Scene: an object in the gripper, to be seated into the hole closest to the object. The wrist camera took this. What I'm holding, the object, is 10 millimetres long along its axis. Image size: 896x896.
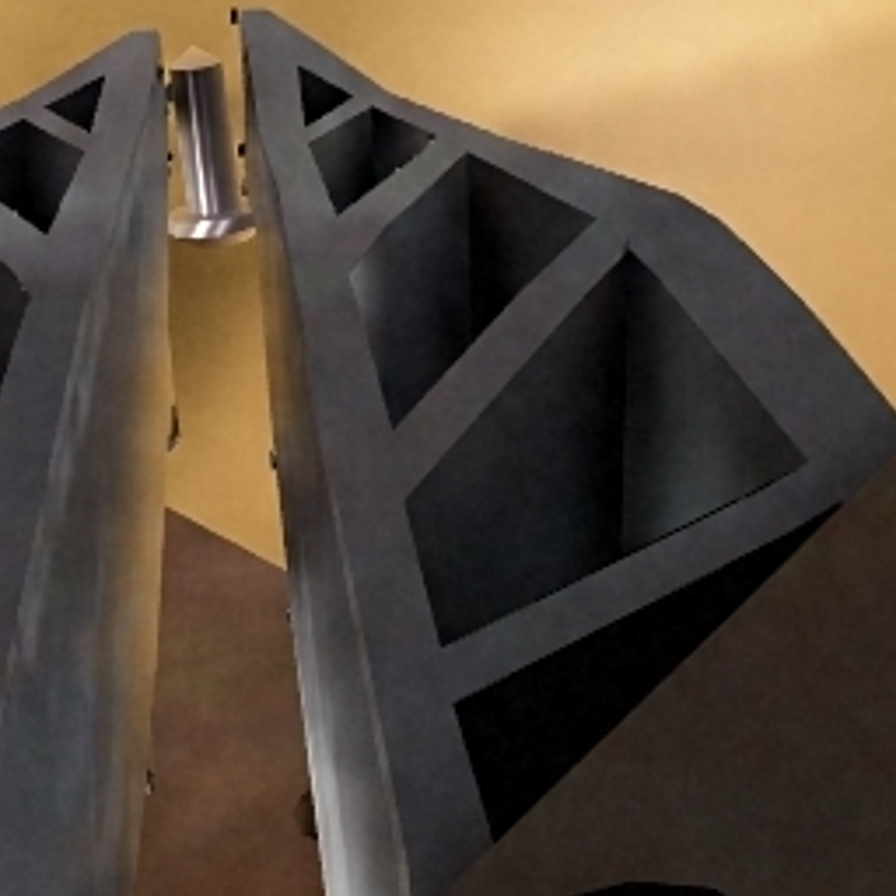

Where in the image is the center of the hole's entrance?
(353, 809)

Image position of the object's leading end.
(220, 242)

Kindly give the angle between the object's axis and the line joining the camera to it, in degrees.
76

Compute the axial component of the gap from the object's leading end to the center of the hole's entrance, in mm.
28

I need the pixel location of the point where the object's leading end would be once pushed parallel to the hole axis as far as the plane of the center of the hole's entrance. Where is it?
(287, 715)

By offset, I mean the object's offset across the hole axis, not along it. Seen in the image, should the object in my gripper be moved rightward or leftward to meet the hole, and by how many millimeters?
Rightward, 3 mm

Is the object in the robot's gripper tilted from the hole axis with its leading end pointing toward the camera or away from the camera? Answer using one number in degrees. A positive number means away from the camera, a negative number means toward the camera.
-6

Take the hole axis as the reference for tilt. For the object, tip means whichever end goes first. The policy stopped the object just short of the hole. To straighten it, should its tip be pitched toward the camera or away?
Its tip should be pitched away from the camera.

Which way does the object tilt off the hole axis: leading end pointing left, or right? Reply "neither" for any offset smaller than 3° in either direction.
neither

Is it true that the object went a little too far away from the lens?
Yes
